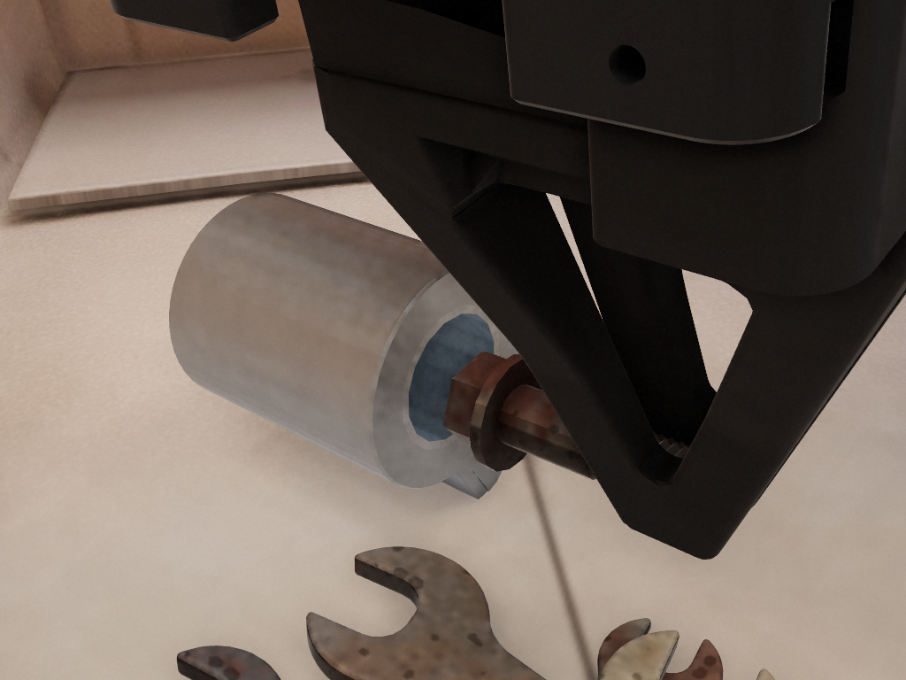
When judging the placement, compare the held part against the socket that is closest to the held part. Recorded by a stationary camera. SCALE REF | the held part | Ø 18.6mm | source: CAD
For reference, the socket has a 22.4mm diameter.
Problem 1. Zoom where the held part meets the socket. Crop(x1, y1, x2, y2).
crop(330, 230, 630, 530)
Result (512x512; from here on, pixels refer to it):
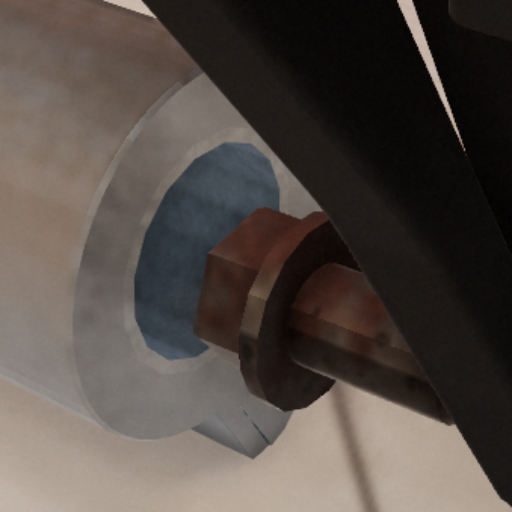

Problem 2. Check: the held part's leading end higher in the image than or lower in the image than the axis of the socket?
Lower

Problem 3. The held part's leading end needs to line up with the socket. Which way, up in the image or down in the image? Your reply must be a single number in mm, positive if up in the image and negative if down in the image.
1.8

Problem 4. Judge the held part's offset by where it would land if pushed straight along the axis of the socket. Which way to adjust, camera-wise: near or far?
Far.

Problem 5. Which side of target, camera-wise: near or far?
Near.

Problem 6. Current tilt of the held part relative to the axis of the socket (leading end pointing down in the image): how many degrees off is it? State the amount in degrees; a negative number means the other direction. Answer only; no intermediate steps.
1.5

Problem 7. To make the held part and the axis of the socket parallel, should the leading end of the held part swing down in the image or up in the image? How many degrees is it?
Up, 1.5 degrees

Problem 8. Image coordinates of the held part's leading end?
(241, 284)

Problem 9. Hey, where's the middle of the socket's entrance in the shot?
(209, 251)

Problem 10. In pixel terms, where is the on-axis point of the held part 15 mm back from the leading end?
(372, 335)

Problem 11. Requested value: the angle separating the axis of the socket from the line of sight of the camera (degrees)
56.7 degrees

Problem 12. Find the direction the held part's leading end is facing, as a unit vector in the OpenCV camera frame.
[-0.78, -0.28, 0.56]

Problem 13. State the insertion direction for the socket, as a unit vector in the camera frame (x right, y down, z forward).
[-0.77, -0.30, 0.56]

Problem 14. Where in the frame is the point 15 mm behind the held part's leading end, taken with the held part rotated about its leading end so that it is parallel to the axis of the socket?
(371, 339)

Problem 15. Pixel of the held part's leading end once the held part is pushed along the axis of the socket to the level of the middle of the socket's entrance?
(184, 260)
